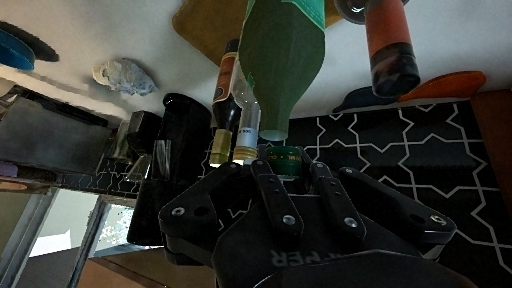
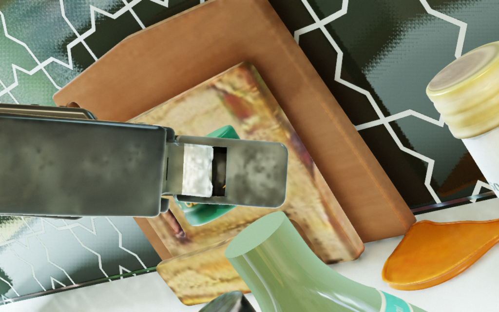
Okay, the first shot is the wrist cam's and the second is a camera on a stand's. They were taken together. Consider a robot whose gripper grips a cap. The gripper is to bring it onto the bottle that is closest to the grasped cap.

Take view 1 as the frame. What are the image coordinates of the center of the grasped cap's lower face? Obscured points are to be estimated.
x=282, y=150
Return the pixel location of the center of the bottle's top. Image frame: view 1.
x=273, y=135
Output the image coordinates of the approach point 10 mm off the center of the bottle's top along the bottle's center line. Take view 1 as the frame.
x=272, y=146
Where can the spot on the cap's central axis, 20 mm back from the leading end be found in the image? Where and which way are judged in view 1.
x=282, y=173
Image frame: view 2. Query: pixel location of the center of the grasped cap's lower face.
x=228, y=203
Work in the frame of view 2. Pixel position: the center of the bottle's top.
x=254, y=234
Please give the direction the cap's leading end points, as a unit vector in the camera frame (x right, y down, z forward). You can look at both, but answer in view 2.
[0.53, 0.84, 0.14]
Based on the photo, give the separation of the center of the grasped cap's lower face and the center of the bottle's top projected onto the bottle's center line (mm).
12.0 mm
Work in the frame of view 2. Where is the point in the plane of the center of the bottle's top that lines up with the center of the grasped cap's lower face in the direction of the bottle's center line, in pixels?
x=247, y=229
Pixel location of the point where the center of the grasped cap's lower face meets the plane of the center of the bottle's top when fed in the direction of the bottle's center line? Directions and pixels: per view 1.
x=283, y=137
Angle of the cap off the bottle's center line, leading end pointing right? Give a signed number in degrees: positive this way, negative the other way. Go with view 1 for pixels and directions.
-4
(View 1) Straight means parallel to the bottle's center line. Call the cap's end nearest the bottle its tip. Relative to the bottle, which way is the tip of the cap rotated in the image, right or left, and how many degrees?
Left, 4 degrees
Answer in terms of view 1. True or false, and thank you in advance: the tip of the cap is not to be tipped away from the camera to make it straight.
False
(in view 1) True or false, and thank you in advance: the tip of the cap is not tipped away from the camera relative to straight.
True
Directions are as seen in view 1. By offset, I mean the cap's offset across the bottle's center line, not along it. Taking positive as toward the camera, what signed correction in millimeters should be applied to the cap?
+1.5 mm
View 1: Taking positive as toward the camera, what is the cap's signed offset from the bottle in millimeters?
-1.5 mm
